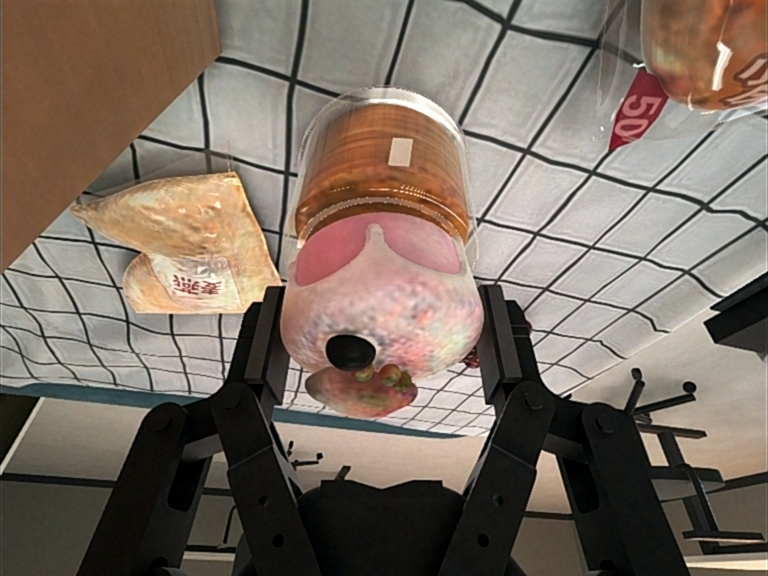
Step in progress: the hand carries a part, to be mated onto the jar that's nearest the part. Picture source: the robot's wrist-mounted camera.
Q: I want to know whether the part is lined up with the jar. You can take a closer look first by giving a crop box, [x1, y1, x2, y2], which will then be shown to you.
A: [240, 60, 600, 420]
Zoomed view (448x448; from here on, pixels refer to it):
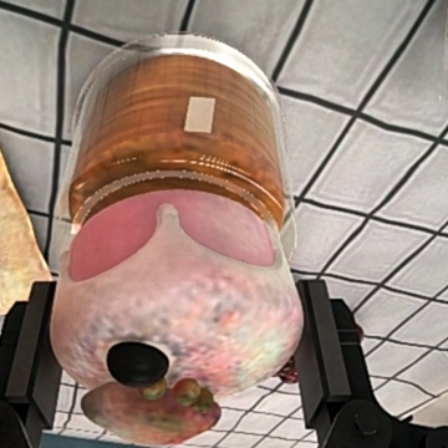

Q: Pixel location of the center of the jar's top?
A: [174, 252]

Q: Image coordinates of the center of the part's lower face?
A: [175, 259]

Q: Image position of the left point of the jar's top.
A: [54, 247]

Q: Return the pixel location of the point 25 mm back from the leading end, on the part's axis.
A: [181, 326]

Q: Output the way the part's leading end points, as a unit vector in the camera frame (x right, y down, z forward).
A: [-0.07, -0.80, 0.59]

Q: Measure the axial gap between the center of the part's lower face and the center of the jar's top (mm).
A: 6.5

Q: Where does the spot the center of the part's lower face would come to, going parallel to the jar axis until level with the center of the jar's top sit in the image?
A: [176, 244]

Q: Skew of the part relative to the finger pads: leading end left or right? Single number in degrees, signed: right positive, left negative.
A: -5

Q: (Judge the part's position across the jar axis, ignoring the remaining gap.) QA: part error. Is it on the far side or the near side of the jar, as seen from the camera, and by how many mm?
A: Near side, 4.4 mm

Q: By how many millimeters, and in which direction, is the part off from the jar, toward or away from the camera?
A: 4.4 mm toward the camera

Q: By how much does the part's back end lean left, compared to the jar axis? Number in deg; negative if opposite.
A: -6

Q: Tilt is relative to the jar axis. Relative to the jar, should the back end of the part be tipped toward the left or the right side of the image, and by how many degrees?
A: Toward the left side, 6 degrees
